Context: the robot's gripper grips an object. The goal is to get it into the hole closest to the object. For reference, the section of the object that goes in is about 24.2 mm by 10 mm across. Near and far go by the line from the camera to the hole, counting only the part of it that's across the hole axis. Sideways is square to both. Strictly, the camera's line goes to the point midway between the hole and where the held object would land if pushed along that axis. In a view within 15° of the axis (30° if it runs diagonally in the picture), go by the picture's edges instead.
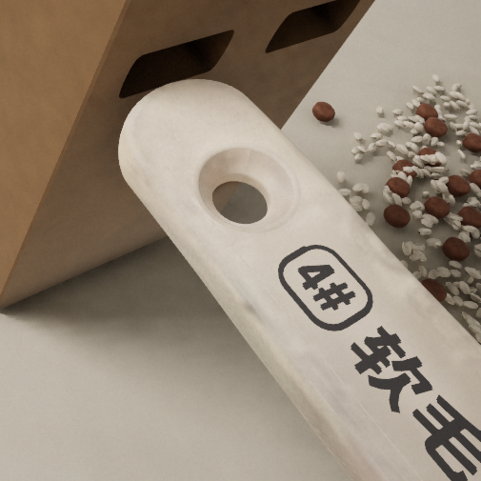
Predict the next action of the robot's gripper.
Twist the object 17° clockwise, as seen from its back end. Move the object 7.5 mm right and 6.4 mm to the far side. Then guide it straight in.
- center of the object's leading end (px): (152, 100)
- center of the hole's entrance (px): (177, 63)
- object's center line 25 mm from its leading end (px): (246, 210)
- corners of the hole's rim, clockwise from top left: (135, 56), (238, 27), (213, 69), (114, 101)
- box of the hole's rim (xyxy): [114, 27, 238, 101]
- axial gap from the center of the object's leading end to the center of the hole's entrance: 5.2 mm
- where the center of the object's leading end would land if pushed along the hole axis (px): (134, 80)
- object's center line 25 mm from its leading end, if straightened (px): (247, 210)
